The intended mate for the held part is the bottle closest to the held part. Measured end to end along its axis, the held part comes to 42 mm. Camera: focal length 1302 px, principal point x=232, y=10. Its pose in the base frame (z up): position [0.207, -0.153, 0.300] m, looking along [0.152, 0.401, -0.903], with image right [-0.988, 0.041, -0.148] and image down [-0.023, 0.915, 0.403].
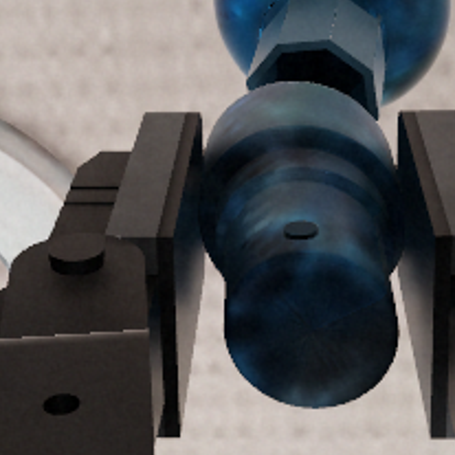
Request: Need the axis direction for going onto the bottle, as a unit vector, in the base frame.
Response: [0.00, 0.00, -1.00]
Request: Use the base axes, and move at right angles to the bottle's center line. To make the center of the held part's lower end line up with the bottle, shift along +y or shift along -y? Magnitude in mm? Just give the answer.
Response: 1.8 mm -y
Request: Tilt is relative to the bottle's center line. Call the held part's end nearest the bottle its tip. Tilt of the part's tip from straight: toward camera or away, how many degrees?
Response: Away, 9°
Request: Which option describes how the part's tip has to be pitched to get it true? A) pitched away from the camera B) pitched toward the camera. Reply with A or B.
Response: B
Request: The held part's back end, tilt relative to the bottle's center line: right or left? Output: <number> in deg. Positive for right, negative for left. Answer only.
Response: 5
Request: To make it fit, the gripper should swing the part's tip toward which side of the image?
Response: Right
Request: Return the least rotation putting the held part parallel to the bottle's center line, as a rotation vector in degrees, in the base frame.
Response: [-8, 6, 0]
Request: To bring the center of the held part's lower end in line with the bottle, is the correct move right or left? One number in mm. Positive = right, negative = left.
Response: 0.1
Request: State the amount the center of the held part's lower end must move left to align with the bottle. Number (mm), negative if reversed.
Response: -0.1
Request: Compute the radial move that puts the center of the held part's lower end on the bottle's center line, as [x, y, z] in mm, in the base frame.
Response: [-0.4, -1.8, 0.0]
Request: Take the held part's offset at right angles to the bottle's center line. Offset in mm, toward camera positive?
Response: -1.8 mm
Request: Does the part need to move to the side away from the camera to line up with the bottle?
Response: No
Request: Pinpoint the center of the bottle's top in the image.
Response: x=312, y=100
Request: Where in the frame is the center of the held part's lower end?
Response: x=298, y=168
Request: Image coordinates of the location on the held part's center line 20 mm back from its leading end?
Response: x=299, y=235
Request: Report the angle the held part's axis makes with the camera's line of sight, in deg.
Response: 22
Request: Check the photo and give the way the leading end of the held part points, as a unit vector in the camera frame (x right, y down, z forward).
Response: [0.04, -0.27, 0.96]
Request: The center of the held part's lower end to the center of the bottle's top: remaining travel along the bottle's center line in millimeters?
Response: 15.2 mm
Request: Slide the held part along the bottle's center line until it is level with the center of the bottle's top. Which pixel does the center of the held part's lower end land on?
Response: x=309, y=112
